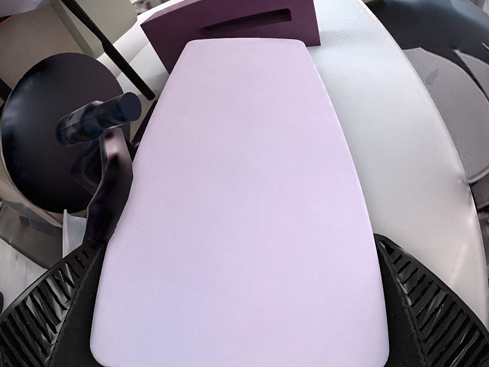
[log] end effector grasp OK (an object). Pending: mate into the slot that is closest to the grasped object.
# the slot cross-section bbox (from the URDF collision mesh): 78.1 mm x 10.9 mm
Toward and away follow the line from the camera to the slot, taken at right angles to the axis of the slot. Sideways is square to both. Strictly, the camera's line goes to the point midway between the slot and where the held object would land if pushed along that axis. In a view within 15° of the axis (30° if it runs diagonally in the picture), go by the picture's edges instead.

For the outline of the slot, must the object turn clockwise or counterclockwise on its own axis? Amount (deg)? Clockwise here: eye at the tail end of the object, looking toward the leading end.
Counterclockwise, 16 degrees
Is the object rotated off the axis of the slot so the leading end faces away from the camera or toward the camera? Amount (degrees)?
Away, 7 degrees
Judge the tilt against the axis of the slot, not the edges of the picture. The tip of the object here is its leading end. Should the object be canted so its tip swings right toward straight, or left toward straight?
Right
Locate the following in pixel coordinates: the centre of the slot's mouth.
x=241, y=23
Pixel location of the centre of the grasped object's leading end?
x=245, y=43
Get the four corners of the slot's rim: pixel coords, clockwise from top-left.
x=194, y=30, x=289, y=7, x=292, y=20, x=199, y=40
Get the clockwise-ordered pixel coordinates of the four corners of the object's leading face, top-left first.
x=190, y=39, x=300, y=39, x=298, y=50, x=192, y=51
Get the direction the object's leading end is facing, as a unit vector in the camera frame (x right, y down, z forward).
[0.02, -0.81, 0.59]
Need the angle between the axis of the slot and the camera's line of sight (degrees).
23 degrees
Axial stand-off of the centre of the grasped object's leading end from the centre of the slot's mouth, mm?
35.3 mm
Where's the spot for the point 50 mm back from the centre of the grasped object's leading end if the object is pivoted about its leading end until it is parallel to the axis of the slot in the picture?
x=229, y=85
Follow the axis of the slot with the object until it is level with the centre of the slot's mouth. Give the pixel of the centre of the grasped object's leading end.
x=252, y=24
